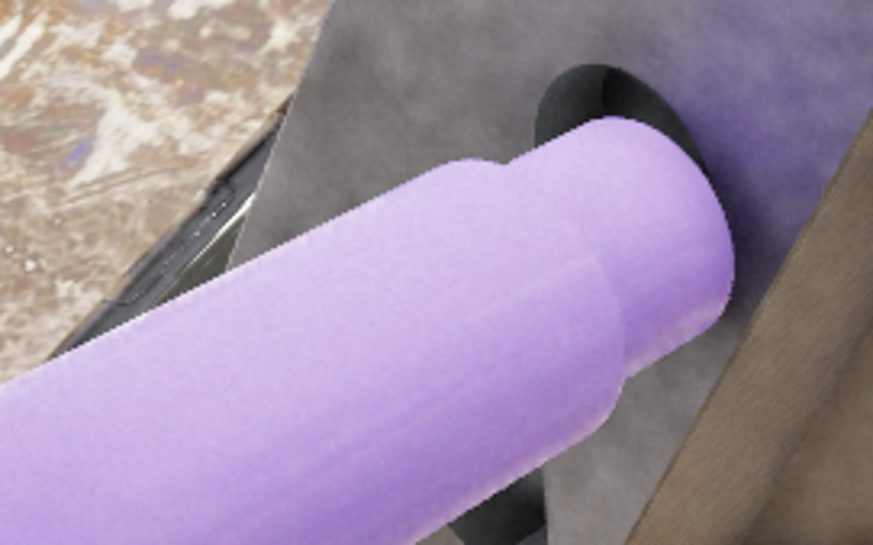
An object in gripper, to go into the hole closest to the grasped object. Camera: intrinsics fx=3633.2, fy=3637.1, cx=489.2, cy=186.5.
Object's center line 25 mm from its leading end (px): (485, 316)

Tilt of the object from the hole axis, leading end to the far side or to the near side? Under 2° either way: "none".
none
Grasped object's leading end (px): (648, 225)
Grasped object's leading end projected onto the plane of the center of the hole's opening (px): (658, 219)

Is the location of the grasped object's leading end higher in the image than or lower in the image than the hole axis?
Lower

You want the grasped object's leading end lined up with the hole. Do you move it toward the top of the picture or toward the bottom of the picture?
Up
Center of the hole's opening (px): (623, 178)
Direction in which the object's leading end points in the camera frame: [0.69, -0.37, 0.62]
